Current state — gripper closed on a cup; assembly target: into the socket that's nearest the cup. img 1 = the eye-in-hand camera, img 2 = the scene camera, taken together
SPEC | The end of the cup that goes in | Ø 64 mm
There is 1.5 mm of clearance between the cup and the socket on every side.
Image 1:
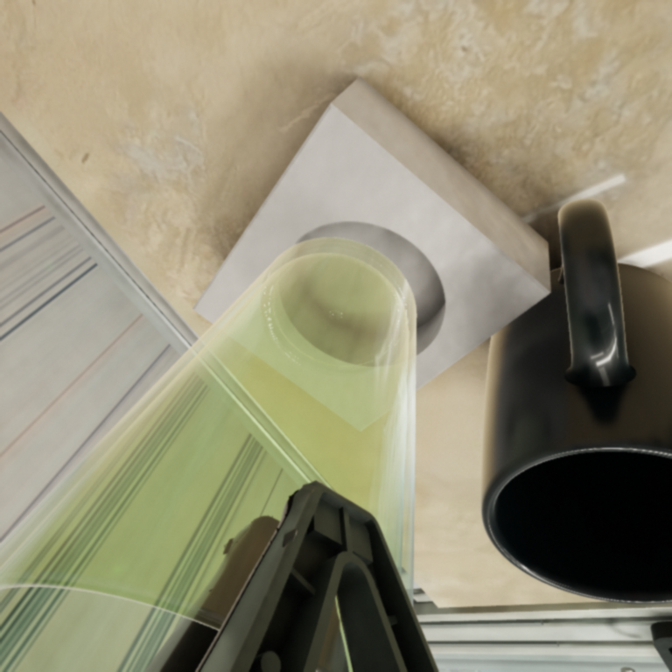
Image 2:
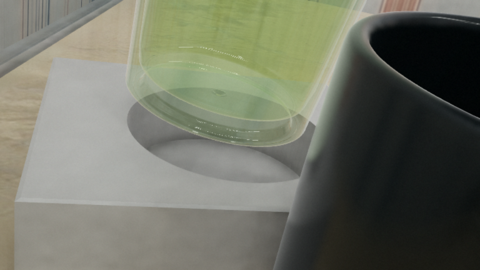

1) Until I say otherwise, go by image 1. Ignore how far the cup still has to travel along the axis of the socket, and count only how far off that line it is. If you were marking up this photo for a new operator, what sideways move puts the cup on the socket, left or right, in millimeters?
Right, 6.0 mm
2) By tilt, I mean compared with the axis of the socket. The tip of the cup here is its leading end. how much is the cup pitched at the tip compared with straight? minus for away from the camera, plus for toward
-6°
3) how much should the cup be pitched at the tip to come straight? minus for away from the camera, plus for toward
+6°
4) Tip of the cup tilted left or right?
Left
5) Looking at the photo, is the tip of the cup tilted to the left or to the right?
To the left.
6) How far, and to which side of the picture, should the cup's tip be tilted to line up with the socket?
2° to the right
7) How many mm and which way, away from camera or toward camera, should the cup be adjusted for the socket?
3.3 mm toward the camera.
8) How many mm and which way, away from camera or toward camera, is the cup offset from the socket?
3.3 mm away from the camera.
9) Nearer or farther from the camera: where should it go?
nearer
